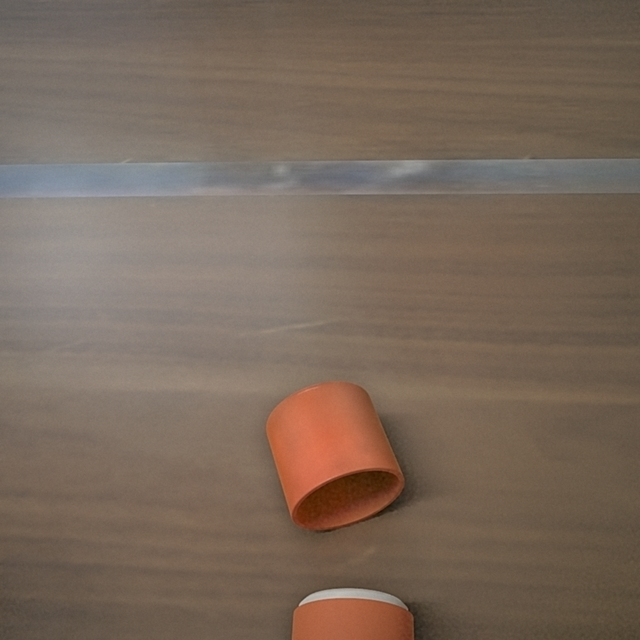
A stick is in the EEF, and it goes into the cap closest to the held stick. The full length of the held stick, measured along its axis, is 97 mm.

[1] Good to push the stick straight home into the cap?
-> No. Swing the stick's rear end 20 degrees right, pivoting on its leading end. Shift the stick 6.4 mm right and 1.1 mm farther from the camera. Then push it straight in.
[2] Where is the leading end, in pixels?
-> (353, 604)
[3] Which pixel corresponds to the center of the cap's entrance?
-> (348, 500)
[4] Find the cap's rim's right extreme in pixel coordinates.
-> (400, 482)
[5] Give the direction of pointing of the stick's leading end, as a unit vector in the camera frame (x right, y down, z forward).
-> [0.05, -0.79, 0.61]
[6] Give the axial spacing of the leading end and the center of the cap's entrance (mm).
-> 22.6
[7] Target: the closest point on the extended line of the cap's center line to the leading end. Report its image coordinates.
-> (382, 595)
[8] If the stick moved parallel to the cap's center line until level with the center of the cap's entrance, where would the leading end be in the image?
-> (321, 508)
